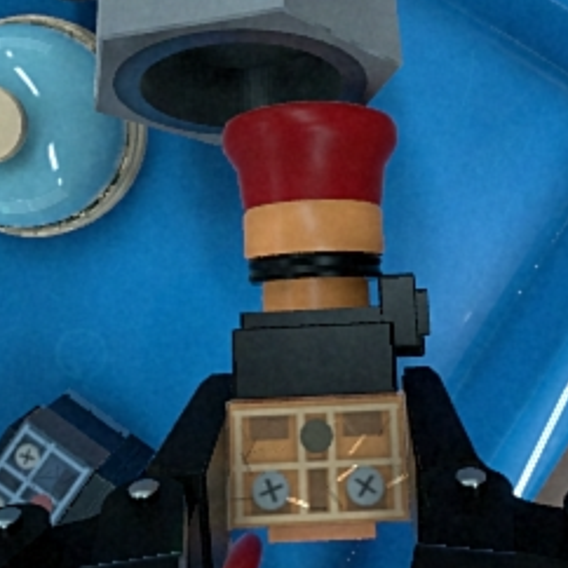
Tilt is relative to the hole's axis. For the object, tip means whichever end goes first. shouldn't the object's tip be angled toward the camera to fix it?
no

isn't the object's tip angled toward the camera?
yes

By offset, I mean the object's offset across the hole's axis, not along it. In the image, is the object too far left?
No

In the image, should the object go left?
Yes

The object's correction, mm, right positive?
-14.0 mm

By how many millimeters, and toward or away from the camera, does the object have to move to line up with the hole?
5.8 mm toward the camera.

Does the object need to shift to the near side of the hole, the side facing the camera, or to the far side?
near
